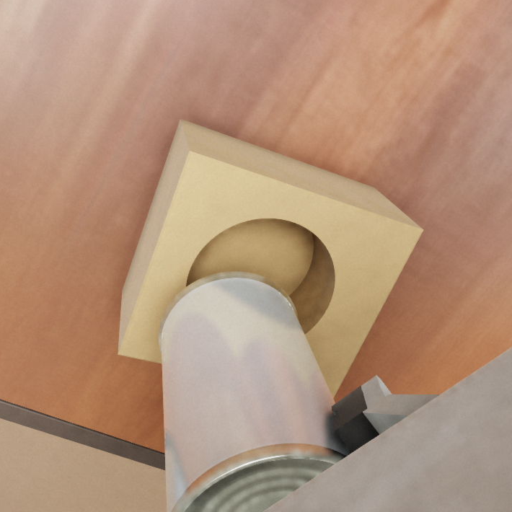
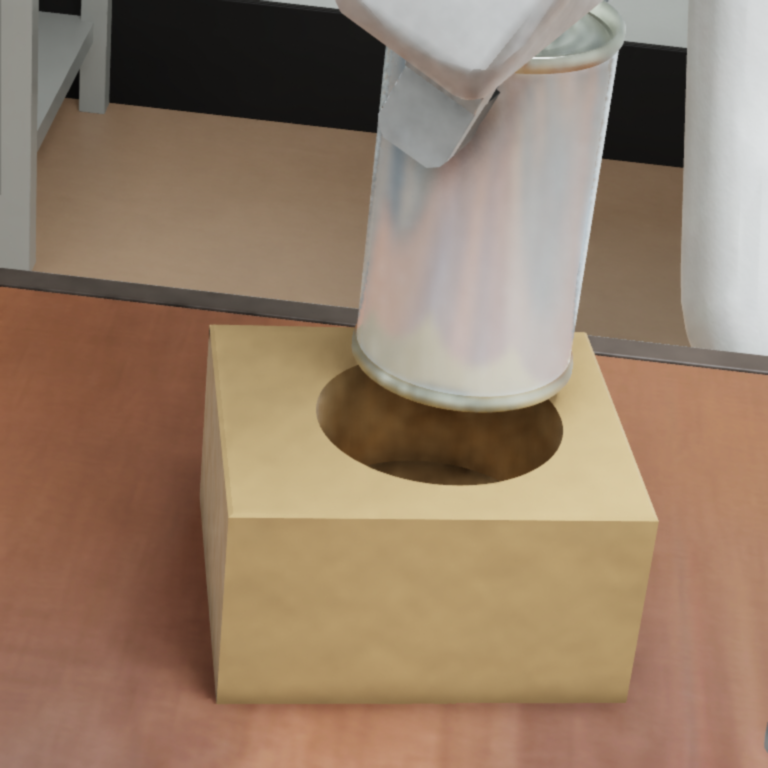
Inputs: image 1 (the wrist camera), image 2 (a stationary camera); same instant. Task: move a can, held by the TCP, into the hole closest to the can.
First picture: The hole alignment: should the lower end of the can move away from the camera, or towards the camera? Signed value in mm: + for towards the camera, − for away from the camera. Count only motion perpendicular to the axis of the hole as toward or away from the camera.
10

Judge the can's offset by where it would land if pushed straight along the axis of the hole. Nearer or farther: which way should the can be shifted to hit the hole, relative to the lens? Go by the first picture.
Nearer

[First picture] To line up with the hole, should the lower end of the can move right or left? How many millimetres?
right, 17 mm

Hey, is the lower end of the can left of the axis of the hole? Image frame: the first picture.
yes
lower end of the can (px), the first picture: (229, 332)
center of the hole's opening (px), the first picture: (262, 289)
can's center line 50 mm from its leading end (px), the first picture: (251, 424)
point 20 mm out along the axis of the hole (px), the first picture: (272, 316)
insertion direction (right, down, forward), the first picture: [-0.18, -0.42, 0.89]
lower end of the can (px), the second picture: (461, 356)
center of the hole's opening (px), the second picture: (439, 417)
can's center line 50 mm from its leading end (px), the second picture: (486, 168)
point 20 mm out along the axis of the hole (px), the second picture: (448, 343)
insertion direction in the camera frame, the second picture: [-0.09, 0.86, 0.51]
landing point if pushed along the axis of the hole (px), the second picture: (459, 377)
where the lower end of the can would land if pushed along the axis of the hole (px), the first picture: (227, 324)

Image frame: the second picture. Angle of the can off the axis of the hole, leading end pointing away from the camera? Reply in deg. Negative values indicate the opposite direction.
-0.5

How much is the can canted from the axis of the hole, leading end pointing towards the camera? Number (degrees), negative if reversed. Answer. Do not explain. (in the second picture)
0.5
